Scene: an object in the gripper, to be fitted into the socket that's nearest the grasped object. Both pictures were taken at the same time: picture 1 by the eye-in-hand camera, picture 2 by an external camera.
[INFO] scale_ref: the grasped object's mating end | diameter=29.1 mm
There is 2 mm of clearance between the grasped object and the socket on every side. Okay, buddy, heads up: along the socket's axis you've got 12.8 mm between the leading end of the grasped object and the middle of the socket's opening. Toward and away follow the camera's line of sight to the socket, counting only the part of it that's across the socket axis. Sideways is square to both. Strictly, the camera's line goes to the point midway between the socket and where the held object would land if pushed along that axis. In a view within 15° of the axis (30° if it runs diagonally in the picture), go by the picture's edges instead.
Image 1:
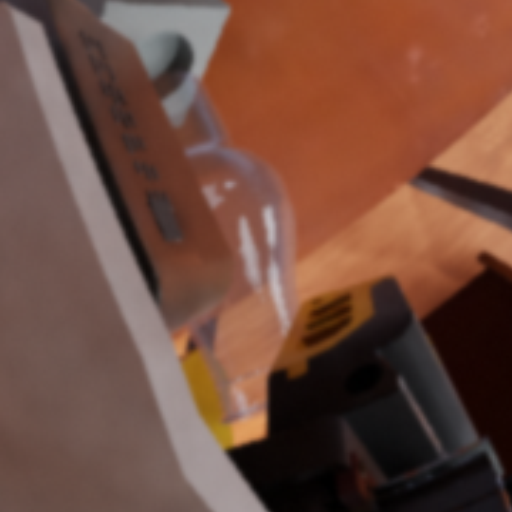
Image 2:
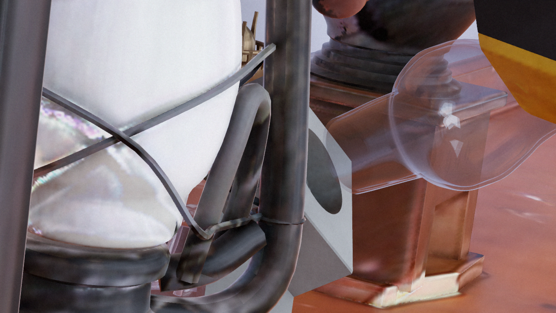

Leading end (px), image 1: [165, 95]
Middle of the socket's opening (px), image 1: [153, 71]
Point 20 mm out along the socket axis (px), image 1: [180, 105]
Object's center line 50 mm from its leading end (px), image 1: [212, 227]
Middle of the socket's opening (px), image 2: [318, 169]
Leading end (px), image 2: [348, 155]
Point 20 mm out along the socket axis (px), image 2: [368, 148]
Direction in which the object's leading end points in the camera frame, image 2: [-0.76, 0.28, 0.59]
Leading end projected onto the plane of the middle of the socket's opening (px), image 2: [315, 169]
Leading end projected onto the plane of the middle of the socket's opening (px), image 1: [148, 74]
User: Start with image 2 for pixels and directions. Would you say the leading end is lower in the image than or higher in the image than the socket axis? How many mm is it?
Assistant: Higher, 0.6 mm
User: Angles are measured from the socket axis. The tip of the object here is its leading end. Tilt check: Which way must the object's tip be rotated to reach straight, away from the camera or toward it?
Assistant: The tip must be rotated 15.1° toward the camera.
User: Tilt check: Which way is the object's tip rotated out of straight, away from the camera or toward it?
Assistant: The tip is rotated 15.1° away from the camera.
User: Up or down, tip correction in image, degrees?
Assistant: Down 2.8°
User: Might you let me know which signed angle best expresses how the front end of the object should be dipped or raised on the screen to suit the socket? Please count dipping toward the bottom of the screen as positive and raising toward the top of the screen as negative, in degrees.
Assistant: +2.8°
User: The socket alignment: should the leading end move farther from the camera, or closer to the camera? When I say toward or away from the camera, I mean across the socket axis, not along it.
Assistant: Farther
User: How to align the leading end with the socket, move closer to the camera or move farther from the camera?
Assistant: Farther
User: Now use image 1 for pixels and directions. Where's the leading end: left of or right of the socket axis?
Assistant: Left
